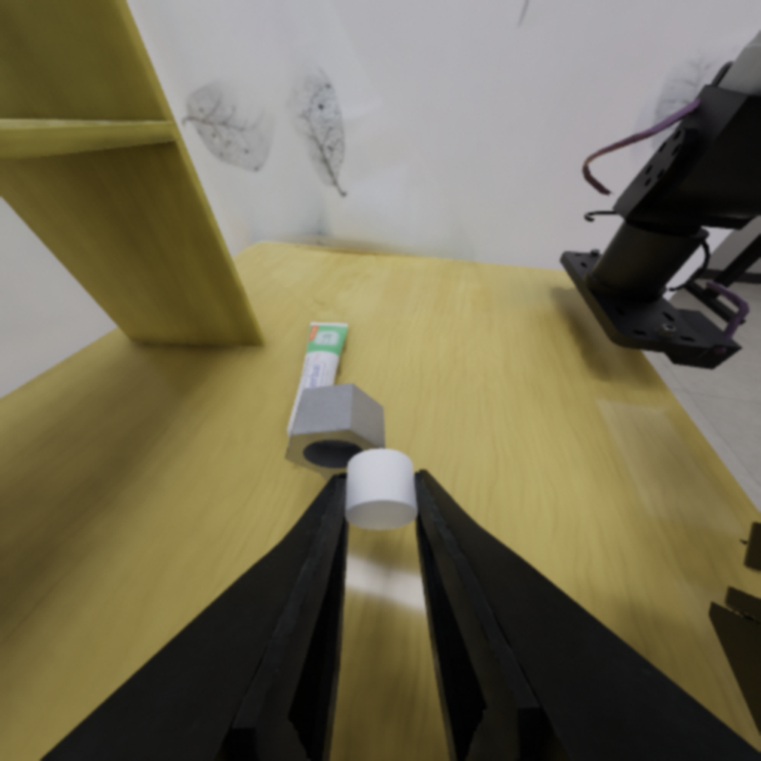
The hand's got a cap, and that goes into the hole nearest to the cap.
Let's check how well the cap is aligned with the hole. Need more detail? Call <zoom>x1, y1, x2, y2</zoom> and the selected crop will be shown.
<zoom>210, 360, 460, 610</zoom>
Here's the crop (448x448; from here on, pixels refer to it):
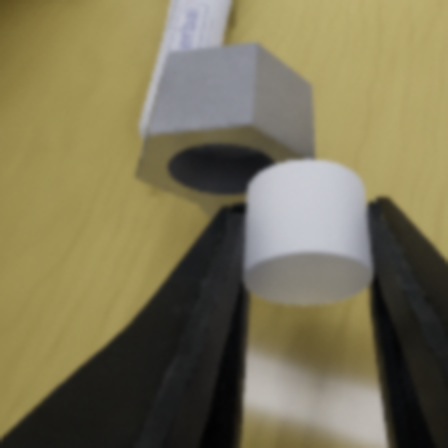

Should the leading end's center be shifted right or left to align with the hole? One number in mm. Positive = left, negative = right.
19

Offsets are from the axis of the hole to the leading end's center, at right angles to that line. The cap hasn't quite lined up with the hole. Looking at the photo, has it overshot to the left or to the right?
It has overshot to the right.

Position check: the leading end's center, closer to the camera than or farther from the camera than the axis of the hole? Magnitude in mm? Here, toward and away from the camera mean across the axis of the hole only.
Closer, 10 mm

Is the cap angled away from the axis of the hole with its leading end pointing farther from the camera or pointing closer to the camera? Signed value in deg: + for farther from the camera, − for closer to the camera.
7

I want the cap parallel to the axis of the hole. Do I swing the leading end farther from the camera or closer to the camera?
Closer

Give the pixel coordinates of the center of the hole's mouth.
(223, 171)

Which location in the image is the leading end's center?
(305, 192)

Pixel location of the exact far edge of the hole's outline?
(226, 194)

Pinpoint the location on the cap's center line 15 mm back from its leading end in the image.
(307, 263)

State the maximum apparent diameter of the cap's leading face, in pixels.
117 px

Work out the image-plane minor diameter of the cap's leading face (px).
63 px

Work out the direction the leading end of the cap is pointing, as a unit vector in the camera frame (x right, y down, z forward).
[-0.02, -0.65, 0.76]

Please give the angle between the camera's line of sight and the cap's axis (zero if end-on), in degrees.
59°

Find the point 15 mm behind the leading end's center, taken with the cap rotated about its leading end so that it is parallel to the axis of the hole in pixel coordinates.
(308, 267)

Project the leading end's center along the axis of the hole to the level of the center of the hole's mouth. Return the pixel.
(304, 152)
